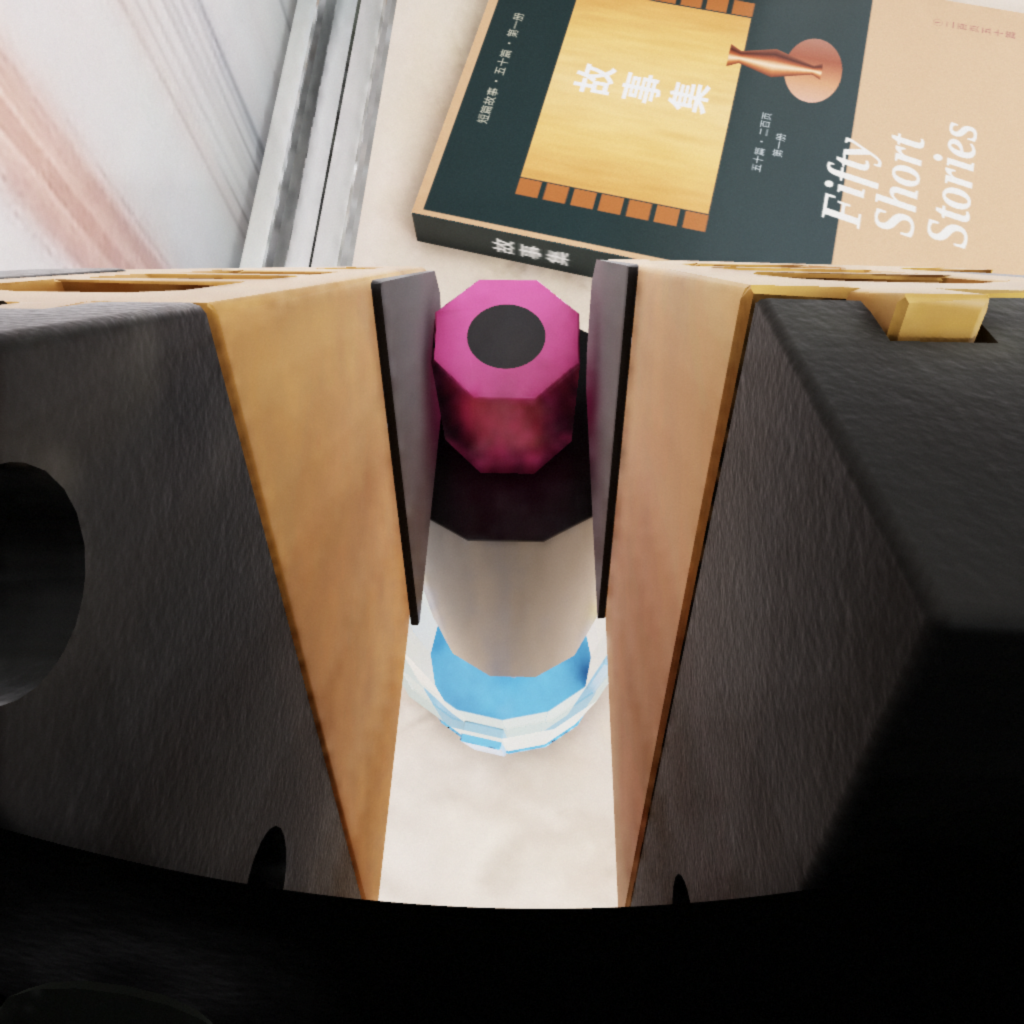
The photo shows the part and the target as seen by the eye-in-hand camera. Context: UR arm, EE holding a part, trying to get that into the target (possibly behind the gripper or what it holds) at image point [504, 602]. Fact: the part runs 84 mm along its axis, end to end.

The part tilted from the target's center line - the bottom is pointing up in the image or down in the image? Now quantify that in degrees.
down, 6°
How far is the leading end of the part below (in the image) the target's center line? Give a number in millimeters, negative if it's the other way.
0
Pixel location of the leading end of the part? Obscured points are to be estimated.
[514, 596]
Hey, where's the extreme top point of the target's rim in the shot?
[505, 495]
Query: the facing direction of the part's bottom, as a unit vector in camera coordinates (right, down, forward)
[0.01, 0.41, 0.91]
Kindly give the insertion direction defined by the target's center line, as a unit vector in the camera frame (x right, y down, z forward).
[0.02, 0.32, 0.95]
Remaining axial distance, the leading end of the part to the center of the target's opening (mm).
Unclear when looking along the axis: about 0 to 16 mm. A look from the side would settle it.
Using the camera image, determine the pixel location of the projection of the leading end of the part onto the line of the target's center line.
[504, 599]
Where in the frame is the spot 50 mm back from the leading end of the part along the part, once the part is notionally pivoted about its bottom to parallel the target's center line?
[509, 516]
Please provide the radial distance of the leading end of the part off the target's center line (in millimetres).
2 mm
